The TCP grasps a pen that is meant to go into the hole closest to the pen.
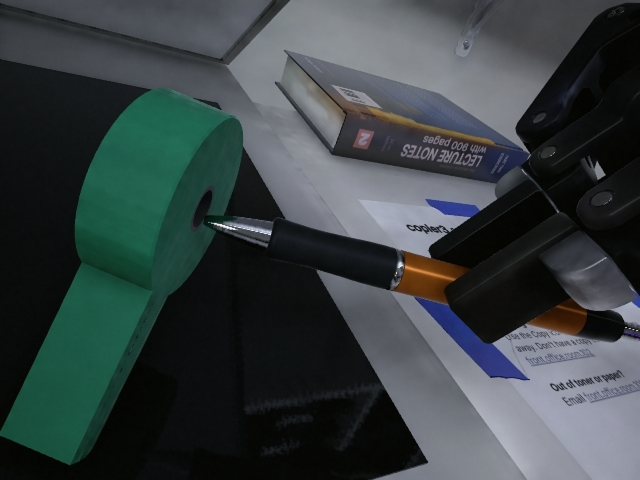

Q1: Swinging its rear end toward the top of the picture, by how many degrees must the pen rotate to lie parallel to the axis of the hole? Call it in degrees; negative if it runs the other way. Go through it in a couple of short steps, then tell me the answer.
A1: Leading end at (204, 219)
50 mm back along its center line: (378, 265)
If it were straight, that would be at (377, 292)
The difference has a component of 25.8 px toward the top of the picture
At about 3.62 px/mm, that's 25.8 / 3.62 = 7.1 mm
Its rear end leans asin(7.1 / 50) = 8° that way, so its leading end points toward the bottom of the picture
Answer: -8
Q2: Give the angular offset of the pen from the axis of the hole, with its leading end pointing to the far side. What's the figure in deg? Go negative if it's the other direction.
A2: -10
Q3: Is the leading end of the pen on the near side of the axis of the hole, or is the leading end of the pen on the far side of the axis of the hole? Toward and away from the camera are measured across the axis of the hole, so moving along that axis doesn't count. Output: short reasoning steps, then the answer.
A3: Leading end at (204, 219), hole at (202, 208)
Gap along the axis ≈ 2.4 mm
Pushed straight in, it lands at (196, 216)
Its miss has a component of 3.3 px to the near side
Scale that way ≈ 1.03 px/mm
Offset = 3.3 / 1.03 = 3.2 mm
Answer: near side
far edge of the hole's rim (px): (207, 211)
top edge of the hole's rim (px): (211, 190)
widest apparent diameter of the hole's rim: 40 px
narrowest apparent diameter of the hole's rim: 11 px
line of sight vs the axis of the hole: 75°
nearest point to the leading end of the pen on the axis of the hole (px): (210, 212)
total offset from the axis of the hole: 4.1 mm
